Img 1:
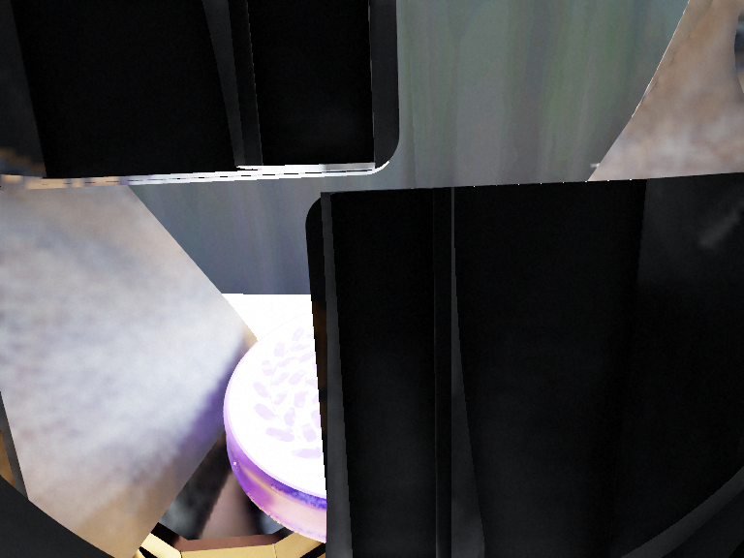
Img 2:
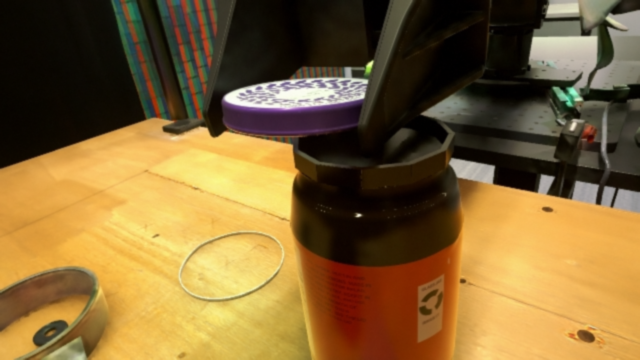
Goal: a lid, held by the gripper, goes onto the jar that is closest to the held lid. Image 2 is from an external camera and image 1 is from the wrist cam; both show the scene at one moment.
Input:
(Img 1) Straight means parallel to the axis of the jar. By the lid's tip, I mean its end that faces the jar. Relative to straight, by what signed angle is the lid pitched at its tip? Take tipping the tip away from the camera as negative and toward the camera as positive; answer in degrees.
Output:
-4°

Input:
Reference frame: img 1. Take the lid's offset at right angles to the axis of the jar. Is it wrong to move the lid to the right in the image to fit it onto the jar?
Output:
Yes

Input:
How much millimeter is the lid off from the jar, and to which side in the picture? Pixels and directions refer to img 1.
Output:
27.1 mm to the right

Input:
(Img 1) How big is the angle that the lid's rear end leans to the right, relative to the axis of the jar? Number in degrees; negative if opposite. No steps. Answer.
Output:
-1

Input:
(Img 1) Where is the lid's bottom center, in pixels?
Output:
(376, 399)

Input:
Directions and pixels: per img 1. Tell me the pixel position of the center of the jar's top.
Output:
(262, 425)

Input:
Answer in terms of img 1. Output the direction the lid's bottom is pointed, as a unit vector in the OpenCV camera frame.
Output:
[0.04, 0.90, 0.43]

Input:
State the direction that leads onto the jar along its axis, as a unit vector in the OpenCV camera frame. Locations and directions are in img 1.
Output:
[0.04, 0.93, 0.36]

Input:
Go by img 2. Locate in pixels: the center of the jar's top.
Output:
(370, 134)

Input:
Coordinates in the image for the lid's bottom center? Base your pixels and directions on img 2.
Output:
(306, 113)

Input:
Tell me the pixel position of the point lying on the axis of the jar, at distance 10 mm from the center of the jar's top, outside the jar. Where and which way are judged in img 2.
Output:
(369, 108)

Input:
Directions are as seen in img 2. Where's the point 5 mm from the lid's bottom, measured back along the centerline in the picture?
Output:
(305, 100)

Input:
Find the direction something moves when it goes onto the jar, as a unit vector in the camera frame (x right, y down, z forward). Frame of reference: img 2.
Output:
[0.10, 0.89, 0.45]

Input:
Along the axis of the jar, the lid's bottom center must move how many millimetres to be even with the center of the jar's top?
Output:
6.5 mm

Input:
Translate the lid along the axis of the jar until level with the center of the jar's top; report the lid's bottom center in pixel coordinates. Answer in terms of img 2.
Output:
(308, 128)

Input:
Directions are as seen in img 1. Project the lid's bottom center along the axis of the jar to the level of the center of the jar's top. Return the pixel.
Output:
(377, 421)

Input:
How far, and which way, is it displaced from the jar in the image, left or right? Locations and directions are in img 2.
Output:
24.1 mm left

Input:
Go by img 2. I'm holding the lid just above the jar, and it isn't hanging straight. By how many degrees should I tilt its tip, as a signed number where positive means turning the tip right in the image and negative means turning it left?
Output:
2°

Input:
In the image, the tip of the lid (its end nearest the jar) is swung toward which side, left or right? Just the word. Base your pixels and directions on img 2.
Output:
left

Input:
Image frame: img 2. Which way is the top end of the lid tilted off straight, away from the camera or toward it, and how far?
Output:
Away from the camera, 4 degrees

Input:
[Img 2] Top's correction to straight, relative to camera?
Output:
4° toward the camera.
